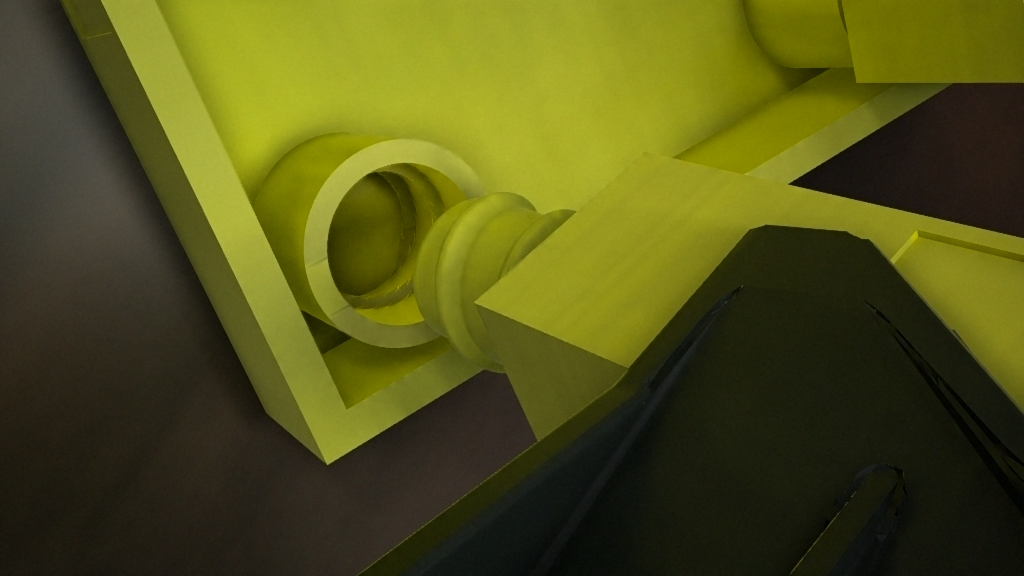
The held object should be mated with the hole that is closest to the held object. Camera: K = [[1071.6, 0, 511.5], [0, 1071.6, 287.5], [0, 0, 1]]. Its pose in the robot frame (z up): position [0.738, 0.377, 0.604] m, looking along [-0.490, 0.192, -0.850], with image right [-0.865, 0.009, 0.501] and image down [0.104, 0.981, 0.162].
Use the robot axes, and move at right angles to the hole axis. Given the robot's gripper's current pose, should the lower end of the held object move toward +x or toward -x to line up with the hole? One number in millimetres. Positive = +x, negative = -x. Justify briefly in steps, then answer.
Move toward the bottom of the picture ≈ -0.4 mm, along [0.35, 0.94, 0.00]
Move further from the camera ≈ -2.8 mm, along [-0.94, 0.35, 0.00]
x: -0.4 × 0.35 + -2.8 × -0.94 = 2.5 mm
Final answer: 2.5
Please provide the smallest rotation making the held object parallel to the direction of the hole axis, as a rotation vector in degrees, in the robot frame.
[7, 11, 0]
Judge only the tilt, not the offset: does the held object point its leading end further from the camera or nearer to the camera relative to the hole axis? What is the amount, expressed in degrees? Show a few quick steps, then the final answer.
If it were straight, the held object would be seen about 29° from end-on
It's seen about 43° from end-on
Its rear end leans 43 - 29 = 14° further from the camera, so its leading end points nearer to the camera
Final answer: 14 degrees nearer
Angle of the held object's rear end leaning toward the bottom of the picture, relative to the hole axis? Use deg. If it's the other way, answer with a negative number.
3
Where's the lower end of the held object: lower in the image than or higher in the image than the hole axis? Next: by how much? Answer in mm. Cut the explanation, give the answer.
0.4 mm lower
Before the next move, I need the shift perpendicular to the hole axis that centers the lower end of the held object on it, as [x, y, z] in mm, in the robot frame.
[2.4, -1.3, 0.0]
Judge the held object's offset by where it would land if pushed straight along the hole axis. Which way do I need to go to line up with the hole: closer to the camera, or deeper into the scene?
Closer to the camera.
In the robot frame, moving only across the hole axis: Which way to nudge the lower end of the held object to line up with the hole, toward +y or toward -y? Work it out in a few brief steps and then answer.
Move toward the bottom of the picture ≈ -0.4 mm, along [0.35, 0.94, 0.00]
Move further from the camera ≈ -2.8 mm, along [-0.94, 0.35, 0.00]
y: -0.4 × 0.94 + -2.8 × 0.35 = -1.4 mm
Final answer: -y
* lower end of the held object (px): (470, 267)
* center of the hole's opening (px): (404, 244)
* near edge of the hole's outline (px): (330, 221)
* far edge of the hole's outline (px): (473, 266)
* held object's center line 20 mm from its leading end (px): (569, 306)
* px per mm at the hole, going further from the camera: 6.0
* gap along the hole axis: 16.5 mm
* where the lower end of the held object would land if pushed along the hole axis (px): (419, 252)
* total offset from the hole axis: 2.8 mm
